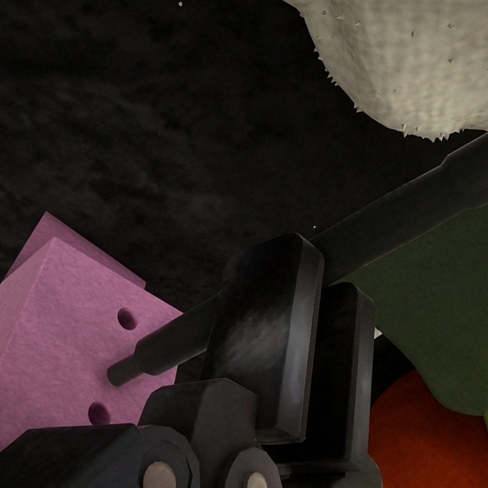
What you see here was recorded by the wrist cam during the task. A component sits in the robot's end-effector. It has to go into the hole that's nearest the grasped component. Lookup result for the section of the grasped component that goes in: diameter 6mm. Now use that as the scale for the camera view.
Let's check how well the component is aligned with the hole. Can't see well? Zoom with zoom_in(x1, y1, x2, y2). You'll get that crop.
zoom_in(70, 320, 200, 450)
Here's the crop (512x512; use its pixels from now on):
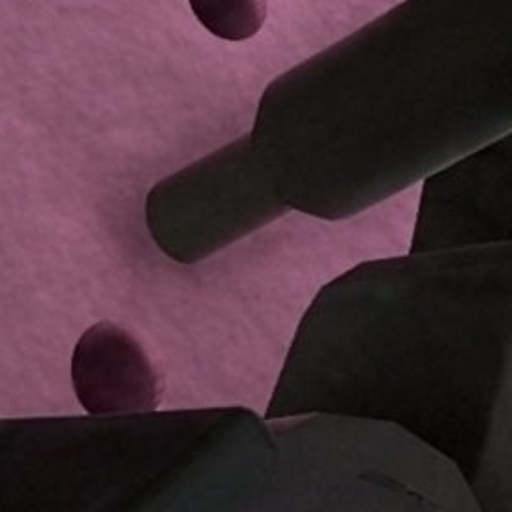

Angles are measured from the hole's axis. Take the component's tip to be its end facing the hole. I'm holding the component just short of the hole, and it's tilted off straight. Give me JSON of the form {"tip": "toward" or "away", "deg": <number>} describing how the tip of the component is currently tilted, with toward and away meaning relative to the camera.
{"tip": "toward", "deg": 8}

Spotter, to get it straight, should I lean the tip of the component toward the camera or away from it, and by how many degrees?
Away from the camera, 8°

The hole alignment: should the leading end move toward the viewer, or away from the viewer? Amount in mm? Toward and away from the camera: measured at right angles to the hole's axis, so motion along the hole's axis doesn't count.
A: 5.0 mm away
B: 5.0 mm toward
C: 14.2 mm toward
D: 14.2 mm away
B

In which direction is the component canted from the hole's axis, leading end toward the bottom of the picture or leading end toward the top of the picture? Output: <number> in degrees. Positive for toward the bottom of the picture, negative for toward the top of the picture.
2
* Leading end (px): x=181, y=220
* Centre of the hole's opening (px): x=119, y=372
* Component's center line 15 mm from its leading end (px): x=338, y=132
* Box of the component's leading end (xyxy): [145, 176, 217, 264]
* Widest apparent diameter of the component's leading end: 92 px
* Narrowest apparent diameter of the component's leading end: 67 px
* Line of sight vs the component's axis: 45°
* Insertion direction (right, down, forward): [-0.69, 0.42, 0.59]

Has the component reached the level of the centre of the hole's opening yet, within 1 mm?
No
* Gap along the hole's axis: 5.6 mm
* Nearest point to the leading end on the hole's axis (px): x=167, y=350
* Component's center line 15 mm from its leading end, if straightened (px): x=318, y=149
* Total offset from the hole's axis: 8.6 mm
